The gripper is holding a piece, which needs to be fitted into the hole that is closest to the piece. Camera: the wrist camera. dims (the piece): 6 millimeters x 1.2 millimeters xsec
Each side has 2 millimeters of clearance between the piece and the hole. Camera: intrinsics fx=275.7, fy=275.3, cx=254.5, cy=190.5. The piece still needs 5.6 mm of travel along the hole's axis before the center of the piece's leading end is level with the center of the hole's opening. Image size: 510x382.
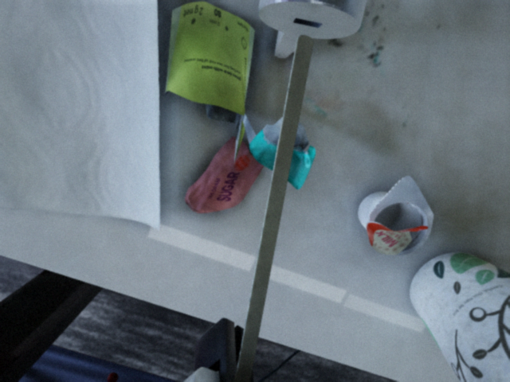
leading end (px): [306, 36]
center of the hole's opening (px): [307, 23]
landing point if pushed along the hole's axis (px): [309, 18]
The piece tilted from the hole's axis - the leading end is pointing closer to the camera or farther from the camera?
farther
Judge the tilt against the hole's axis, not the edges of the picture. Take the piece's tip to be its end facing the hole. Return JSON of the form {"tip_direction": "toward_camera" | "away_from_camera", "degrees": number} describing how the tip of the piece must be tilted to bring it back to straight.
{"tip_direction": "toward_camera", "degrees": 10}
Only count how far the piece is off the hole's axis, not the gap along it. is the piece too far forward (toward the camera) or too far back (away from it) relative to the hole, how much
too far forward, 5.1 mm
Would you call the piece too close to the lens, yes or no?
Yes
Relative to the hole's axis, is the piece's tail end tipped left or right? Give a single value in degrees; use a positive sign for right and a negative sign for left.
1
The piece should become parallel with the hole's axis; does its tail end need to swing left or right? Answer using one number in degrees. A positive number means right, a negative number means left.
-1
